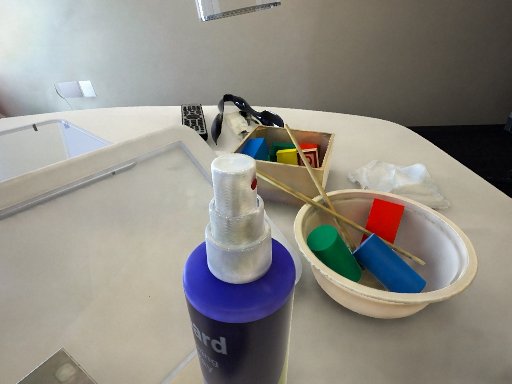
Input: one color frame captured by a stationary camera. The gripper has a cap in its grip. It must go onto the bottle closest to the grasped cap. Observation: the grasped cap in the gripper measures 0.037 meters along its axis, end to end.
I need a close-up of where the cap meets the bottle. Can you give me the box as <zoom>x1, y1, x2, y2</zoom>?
<zoom>60, 0, 370, 310</zoom>
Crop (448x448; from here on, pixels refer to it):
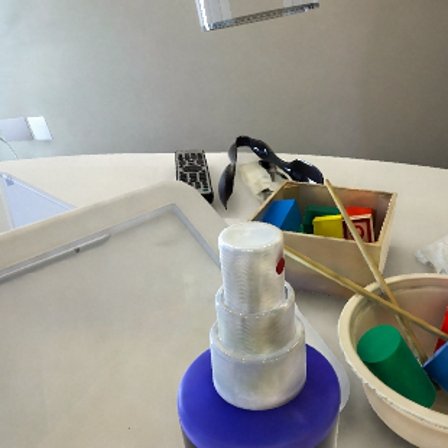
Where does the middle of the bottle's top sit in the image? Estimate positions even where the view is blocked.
(250, 234)
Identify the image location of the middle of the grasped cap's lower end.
(260, 19)
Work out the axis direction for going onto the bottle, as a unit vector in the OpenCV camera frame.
[0.00, 0.85, 0.53]
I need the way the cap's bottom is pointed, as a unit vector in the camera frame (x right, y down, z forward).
[0.17, 0.86, 0.49]
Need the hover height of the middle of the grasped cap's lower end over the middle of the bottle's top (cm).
4.5 cm
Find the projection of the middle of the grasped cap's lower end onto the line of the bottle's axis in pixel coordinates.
(240, 20)
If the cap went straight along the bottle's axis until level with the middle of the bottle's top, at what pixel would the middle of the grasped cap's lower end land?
(266, 231)
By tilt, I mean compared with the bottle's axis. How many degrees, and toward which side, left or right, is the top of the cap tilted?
10 degrees, left
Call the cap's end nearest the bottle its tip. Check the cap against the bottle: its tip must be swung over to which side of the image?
Left
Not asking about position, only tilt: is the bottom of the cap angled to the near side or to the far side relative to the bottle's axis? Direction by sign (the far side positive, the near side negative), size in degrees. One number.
-3
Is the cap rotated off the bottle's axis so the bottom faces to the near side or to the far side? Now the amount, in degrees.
Near side, 3°
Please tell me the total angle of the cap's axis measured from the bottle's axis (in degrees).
10°
